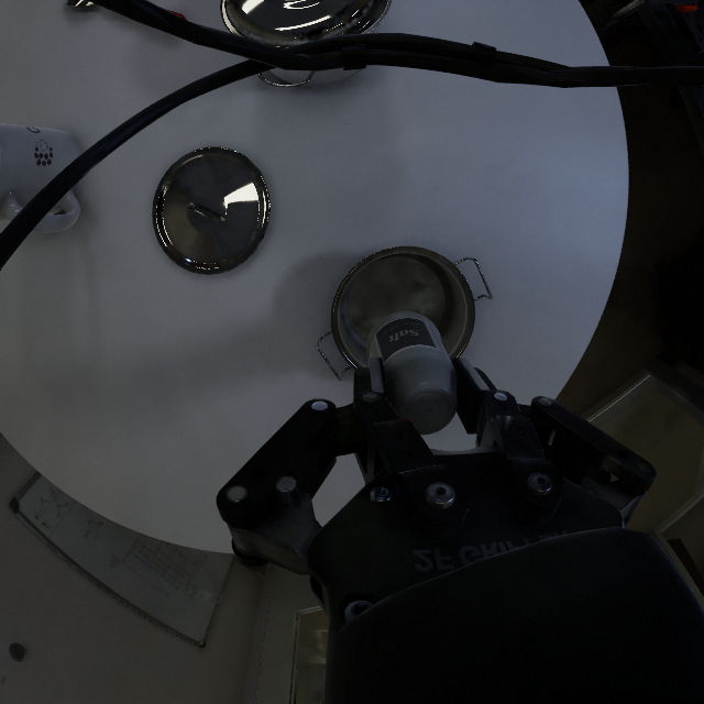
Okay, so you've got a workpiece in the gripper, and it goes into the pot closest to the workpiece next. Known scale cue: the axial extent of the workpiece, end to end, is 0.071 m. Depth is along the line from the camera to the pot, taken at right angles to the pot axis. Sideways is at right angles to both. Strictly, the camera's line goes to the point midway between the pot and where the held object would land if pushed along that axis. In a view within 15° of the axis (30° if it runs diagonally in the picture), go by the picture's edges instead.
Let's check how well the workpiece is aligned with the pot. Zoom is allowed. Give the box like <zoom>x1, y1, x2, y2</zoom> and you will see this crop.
<zoom>240, 160, 540, 460</zoom>
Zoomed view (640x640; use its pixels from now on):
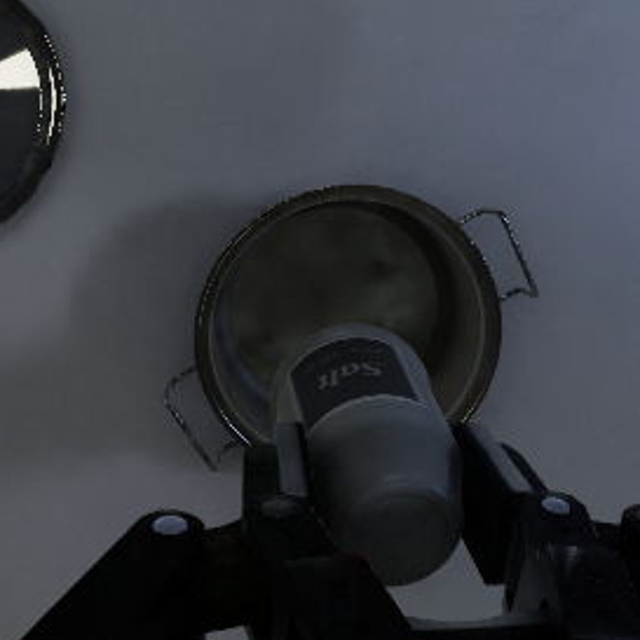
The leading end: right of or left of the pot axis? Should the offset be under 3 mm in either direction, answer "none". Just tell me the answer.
left
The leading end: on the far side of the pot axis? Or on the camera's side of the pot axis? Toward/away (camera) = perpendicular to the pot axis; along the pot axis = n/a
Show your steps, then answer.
Leading end at (350,399), pot at (352,343)
Gap along the axis ≈ 27.3 mm
Pushed straight in, it lands at (337,367)
Its miss has a component of 16.0 px away from the camera
Scale that way ≈ 2.96 px/mm
Offset = 16.0 / 2.96 = 5.4 mm
Answer: far side
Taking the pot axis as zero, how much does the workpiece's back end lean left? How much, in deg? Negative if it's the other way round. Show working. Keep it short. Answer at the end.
Leading end at (350,399)
50 mm back along its center line: (381,485)
If it were straight, that would be at (382,484)
The difference has a component of 1.5 px left
At about 4.47 px/mm, that's 1.5 / 4.47 = 0.3 mm
Its back end leans asin(0.3 / 50) = 0° that way
Answer: 0
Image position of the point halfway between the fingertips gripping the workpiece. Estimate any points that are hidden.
(373,458)
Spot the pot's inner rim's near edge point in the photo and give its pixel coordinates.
(290,205)
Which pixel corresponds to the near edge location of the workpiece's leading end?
(318,329)
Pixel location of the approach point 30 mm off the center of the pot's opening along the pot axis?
(368,376)
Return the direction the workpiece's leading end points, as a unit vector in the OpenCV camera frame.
[0.00, -0.39, 0.92]
